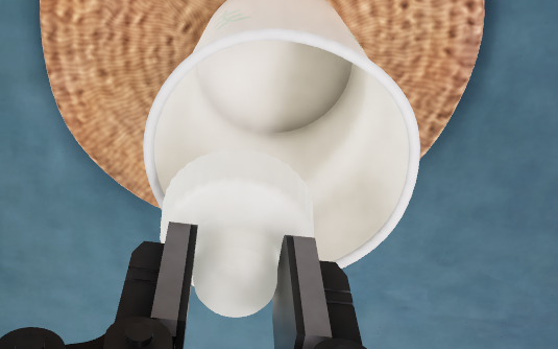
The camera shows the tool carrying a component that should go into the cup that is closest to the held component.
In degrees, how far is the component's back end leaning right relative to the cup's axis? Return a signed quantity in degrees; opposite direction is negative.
-1
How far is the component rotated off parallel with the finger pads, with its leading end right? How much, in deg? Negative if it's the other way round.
0
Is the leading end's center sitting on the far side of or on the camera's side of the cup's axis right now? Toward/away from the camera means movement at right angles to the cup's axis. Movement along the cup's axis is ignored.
Far side
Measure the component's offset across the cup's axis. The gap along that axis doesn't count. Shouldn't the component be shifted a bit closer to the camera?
Yes
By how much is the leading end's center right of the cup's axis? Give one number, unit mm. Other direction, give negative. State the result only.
-10.8
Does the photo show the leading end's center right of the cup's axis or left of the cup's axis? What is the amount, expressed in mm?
10.8 mm left
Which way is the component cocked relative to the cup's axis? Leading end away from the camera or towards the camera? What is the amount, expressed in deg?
7° towards
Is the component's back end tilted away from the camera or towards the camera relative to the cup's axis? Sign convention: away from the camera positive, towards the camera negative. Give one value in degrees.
7
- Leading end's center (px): (237, 211)
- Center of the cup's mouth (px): (278, 167)
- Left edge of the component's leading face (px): (163, 212)
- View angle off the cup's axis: 28°
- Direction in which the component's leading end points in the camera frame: [0.06, -0.60, 0.80]
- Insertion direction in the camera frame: [0.05, -0.51, 0.86]
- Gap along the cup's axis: 8.6 mm
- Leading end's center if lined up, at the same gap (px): (279, 183)
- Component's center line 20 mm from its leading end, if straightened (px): (236, 254)
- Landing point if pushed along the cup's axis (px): (237, 194)
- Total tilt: 7°
